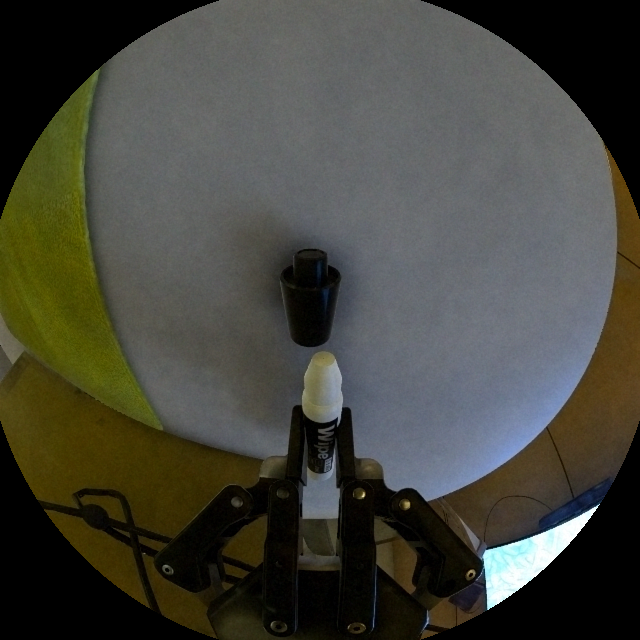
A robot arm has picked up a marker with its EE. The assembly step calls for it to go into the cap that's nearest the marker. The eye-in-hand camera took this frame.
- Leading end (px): (323, 358)
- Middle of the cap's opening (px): (310, 332)
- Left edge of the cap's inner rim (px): (290, 331)
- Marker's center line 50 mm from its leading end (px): (321, 430)
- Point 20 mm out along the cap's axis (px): (310, 368)
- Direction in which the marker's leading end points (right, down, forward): [0.01, -0.84, -0.54]
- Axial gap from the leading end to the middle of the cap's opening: 5.0 mm
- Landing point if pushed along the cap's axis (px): (324, 348)

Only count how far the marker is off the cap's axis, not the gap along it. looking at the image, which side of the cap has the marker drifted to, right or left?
right

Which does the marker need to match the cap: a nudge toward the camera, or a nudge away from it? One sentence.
It needs a nudge away from the camera.

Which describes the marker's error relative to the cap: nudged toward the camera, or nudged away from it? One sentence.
It's nudged toward the camera.

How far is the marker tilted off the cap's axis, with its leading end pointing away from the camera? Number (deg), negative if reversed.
5

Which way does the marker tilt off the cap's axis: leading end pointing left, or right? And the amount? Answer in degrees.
Left, 1 degree
